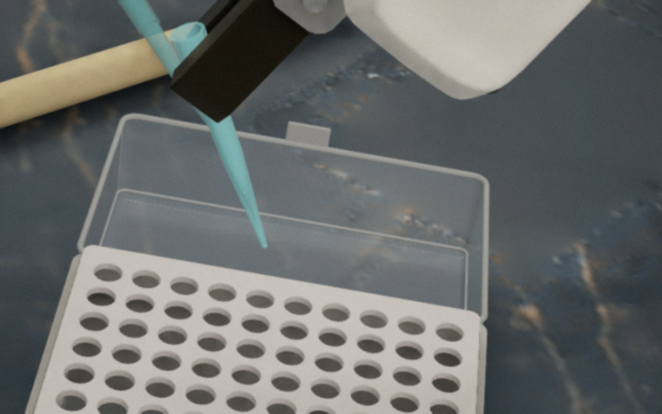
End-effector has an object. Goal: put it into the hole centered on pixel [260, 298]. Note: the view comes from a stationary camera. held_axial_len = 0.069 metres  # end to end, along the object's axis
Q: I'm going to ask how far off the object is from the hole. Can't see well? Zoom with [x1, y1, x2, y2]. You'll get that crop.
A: [150, 160, 350, 360]
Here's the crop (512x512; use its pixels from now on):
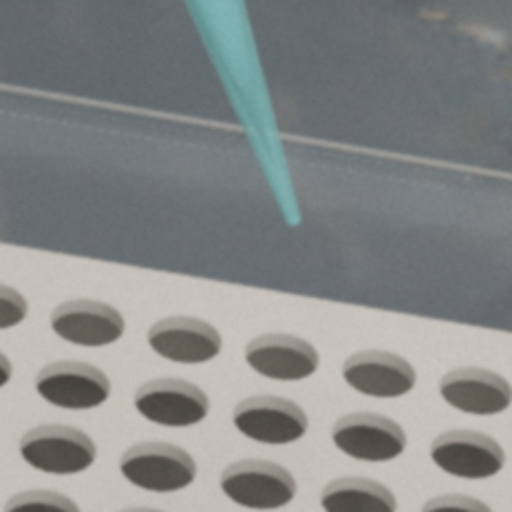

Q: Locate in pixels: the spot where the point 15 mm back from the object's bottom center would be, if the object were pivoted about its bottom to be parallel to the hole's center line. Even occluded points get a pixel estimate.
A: (312, 108)

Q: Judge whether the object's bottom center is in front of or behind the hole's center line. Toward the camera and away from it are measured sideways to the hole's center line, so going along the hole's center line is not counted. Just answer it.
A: Behind

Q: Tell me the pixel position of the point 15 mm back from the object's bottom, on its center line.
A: (252, 107)

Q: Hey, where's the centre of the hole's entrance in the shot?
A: (282, 355)

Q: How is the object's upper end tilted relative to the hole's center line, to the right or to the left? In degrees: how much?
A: Left, 24.4°

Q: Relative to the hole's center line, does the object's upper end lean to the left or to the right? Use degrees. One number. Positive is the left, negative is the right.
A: +24.4

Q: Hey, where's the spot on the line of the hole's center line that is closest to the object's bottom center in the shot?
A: (298, 257)

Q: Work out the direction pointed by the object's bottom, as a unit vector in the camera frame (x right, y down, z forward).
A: [0.27, 0.79, 0.54]

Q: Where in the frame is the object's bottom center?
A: (294, 221)

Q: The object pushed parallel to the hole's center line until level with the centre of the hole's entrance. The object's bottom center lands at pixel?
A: (277, 319)

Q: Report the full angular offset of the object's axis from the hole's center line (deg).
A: 24.4°
